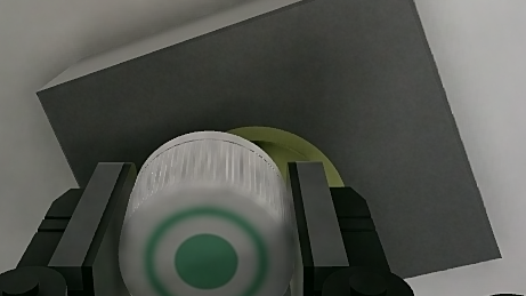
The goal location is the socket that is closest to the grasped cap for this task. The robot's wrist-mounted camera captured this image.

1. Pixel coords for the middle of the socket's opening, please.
(261, 206)
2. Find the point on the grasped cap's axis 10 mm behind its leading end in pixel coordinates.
(208, 230)
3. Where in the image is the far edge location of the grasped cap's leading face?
(188, 264)
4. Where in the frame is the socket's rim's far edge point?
(240, 264)
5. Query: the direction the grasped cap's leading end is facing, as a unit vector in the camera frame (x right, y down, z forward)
[0.02, -0.29, 0.96]
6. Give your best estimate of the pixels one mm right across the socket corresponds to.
4.4
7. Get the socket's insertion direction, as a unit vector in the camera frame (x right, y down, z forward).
[0.20, -0.26, 0.95]
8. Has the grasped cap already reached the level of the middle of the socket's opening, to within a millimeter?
No
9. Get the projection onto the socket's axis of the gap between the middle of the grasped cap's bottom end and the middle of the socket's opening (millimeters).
22
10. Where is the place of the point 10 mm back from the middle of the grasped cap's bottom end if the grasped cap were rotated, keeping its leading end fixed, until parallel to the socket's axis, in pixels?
(198, 228)
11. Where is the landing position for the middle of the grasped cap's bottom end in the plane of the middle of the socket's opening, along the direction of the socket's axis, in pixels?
(230, 154)
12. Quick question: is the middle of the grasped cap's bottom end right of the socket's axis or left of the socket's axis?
Left
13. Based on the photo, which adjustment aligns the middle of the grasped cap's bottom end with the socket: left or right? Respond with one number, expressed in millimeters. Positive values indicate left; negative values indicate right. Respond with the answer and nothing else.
-11
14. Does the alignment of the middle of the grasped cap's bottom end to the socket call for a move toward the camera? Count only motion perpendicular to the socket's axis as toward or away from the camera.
No
